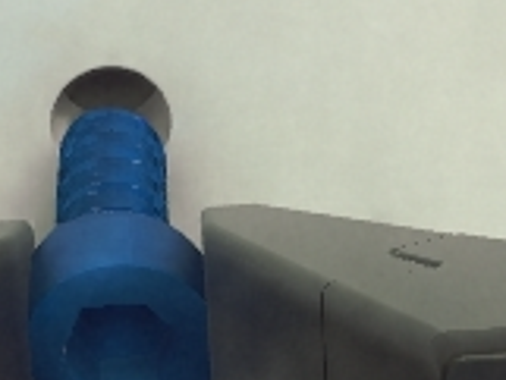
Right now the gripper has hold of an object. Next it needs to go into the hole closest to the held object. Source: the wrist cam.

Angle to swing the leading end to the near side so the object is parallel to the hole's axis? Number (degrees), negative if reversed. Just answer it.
-5

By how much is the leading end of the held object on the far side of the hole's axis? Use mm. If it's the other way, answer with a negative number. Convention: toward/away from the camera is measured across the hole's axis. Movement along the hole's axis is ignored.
+1.6

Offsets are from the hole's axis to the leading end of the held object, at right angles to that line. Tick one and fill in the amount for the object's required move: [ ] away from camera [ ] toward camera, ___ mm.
Toward camera, 1.6 mm
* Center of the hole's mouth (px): x=110, y=124
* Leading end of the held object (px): x=112, y=153
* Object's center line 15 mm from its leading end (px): x=117, y=252
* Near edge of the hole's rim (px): x=109, y=68
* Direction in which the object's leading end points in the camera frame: [-0.04, -0.37, 0.93]
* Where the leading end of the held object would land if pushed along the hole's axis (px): x=112, y=144
